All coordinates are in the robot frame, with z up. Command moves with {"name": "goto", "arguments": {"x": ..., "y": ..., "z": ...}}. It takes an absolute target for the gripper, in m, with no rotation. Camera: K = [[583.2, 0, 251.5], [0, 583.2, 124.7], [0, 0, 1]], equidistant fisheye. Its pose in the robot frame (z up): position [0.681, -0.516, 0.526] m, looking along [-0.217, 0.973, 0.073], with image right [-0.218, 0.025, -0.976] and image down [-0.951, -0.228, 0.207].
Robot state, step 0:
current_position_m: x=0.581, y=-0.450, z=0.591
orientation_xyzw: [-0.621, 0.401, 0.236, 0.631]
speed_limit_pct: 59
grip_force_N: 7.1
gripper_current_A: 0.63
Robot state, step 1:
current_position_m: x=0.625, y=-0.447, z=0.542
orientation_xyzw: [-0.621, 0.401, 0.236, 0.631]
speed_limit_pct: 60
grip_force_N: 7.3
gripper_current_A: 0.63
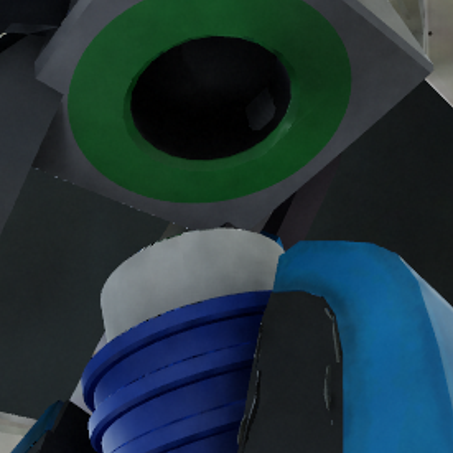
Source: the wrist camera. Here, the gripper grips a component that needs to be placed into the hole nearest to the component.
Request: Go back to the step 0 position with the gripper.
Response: {"name": "goto", "arguments": {"x": 0.581, "y": -0.450, "z": 0.591}}
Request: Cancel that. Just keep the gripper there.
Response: {"name": "goto", "arguments": {"x": 0.625, "y": -0.447, "z": 0.542}}
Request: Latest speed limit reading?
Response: 60%
